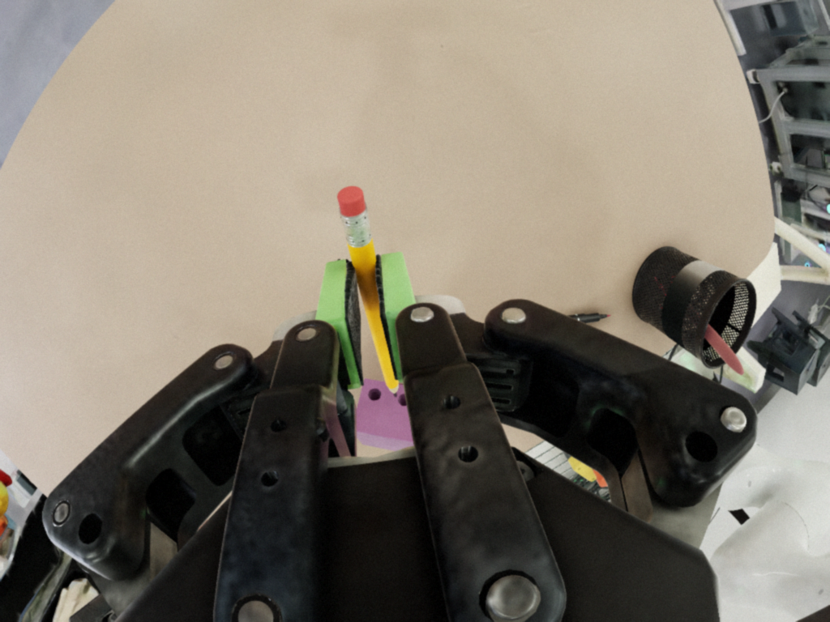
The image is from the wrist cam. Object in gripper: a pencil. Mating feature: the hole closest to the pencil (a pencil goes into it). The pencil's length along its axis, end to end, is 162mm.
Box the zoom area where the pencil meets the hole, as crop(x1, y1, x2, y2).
crop(350, 340, 450, 440)
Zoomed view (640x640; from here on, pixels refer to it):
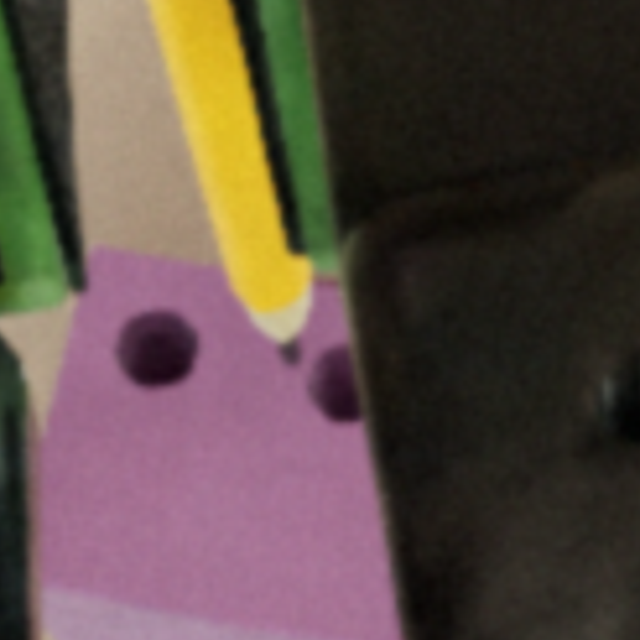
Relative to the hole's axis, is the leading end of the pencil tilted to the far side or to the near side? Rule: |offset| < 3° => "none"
none
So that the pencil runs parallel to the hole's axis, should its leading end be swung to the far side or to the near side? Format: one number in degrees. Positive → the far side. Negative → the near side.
-1
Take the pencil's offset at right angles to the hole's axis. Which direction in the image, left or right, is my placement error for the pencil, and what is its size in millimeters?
Left, 5.2 mm
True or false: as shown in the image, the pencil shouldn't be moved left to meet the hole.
True
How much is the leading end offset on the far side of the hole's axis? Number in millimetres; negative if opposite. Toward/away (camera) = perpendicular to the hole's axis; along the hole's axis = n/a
-0.4
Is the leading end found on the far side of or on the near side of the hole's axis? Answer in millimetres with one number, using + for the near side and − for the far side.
0.4
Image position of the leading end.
(292, 361)
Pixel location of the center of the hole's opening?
(349, 383)
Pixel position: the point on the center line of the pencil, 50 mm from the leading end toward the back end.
(246, 173)
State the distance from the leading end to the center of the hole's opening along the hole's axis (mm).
11.2 mm
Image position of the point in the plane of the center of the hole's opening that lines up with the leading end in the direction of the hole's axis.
(300, 395)
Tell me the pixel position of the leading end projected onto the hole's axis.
(344, 347)
